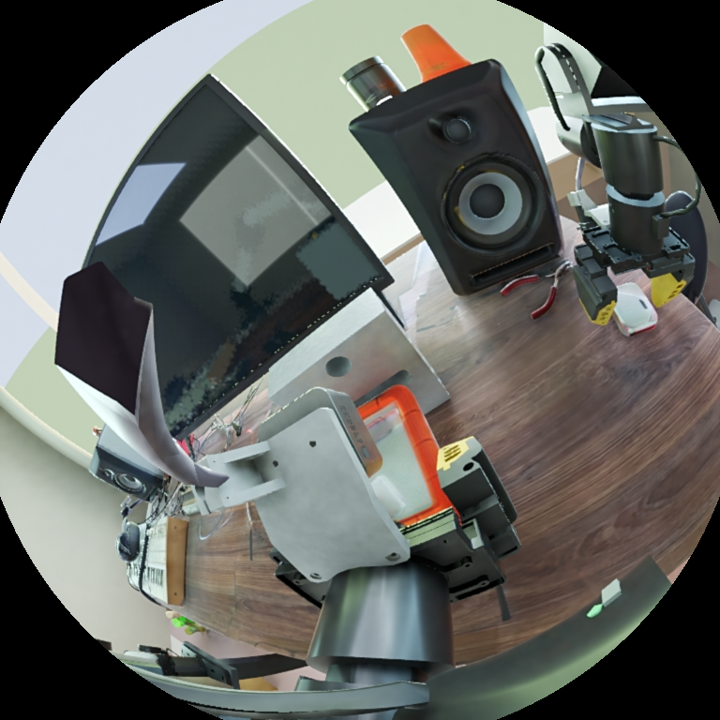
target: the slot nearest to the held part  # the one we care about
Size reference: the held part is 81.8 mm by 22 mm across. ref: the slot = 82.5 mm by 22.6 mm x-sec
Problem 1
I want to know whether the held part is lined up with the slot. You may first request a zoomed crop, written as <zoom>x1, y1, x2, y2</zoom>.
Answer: <zoom>200, 320, 480, 600</zoom>
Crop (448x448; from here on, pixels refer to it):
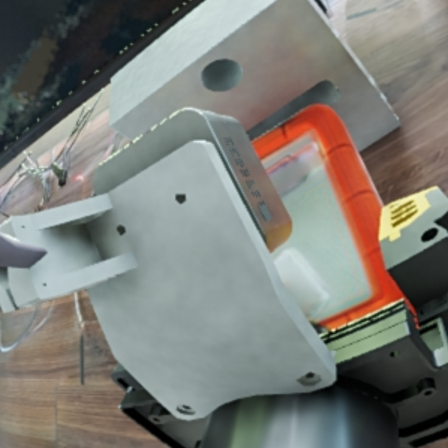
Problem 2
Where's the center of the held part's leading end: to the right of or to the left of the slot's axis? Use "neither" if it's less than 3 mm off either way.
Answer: left
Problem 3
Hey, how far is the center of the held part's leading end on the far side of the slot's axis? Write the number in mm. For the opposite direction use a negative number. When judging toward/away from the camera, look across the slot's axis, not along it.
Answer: -6.4
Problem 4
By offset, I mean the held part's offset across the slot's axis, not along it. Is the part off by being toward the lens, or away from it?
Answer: Toward the lens, 6.4 mm.
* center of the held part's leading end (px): [271, 139]
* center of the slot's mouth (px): [279, 124]
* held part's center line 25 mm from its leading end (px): [282, 173]
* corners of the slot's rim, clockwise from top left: [216, 150], [326, 76], [343, 96], [238, 164]
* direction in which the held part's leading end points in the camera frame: [-0.22, -0.63, 0.75]
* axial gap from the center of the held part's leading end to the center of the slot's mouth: 14.2 mm
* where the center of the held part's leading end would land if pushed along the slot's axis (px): [265, 121]
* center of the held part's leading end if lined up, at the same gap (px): [285, 141]
